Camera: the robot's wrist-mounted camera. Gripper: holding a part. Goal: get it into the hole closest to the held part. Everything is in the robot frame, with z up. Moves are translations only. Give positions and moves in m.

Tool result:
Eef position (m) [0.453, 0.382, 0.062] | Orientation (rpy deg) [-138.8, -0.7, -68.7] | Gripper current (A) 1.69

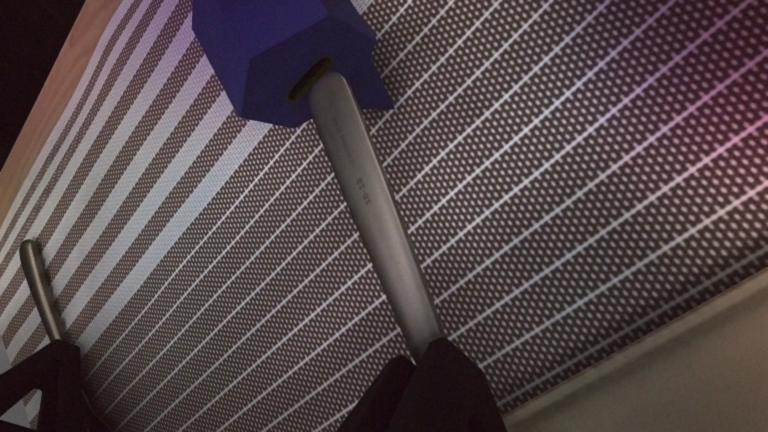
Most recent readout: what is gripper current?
1.69 A

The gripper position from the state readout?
[0.453, 0.382, 0.062]
